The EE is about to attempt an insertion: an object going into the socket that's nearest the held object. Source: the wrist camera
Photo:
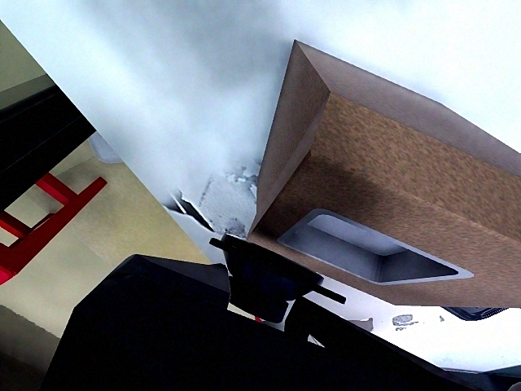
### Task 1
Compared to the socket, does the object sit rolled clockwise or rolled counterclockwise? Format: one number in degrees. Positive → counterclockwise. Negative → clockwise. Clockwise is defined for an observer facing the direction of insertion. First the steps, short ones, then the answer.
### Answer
Across its leading end, its midline runs from (225, 231) to (321, 274)
Matched to the socket, that would run from (225, 231) to (321, 275)
So it's rolled about 1° clockwise
Answer: -1
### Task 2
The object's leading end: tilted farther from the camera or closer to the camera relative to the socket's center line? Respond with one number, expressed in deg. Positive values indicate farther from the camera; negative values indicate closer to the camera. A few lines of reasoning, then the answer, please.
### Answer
If it were straight, the object would be seen about 77° from end-on
It's seen about 88° from end-on
Its back end leans 88 - 77 = 11° farther from the camera, so its leading end points closer to the camera
Answer: -11
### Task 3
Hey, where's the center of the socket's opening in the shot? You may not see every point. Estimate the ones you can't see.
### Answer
(355, 255)
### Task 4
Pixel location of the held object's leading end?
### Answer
(273, 253)
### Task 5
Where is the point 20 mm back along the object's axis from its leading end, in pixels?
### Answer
(255, 297)
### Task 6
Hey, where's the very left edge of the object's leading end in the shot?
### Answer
(227, 232)
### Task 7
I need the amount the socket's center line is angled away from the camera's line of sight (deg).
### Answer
72°
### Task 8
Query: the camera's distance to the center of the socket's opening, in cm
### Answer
13.3 cm
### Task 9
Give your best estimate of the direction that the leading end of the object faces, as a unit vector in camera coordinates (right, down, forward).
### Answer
[0.40, -0.89, 0.20]
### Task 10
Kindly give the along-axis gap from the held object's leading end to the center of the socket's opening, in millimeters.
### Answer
11.4 mm
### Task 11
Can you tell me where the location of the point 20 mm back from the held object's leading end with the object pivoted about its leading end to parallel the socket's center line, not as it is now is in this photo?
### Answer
(257, 298)
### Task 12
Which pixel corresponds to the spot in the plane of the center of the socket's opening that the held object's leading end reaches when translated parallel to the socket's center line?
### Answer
(282, 229)
